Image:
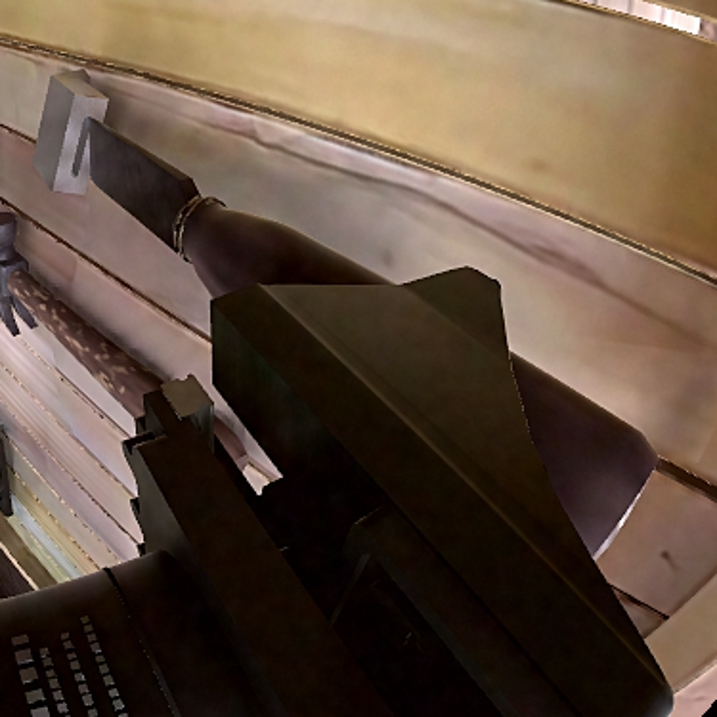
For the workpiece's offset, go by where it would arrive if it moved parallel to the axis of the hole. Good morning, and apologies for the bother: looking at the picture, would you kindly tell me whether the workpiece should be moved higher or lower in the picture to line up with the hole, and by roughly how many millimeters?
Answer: Lower, by 5 mm
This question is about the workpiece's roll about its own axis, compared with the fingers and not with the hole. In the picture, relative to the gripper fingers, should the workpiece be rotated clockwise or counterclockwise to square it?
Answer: It should be rotated counterclockwise.
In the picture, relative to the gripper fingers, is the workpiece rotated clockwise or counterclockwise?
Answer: It's rotated clockwise.
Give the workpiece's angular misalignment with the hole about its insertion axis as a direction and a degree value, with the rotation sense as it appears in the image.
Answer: anticlockwise 15 deg
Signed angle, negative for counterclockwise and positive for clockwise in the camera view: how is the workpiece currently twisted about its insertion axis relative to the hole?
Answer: -15°
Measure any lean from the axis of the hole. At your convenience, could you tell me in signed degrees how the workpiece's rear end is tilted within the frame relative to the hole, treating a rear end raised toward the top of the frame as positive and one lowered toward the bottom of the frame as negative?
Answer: +4°
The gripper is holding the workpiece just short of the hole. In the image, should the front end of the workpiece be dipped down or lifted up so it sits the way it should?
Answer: up
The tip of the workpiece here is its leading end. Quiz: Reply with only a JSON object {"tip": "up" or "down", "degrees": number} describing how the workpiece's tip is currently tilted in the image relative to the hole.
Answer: {"tip": "down", "degrees": 4}
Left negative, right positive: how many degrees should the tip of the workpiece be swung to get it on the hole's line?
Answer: 2°
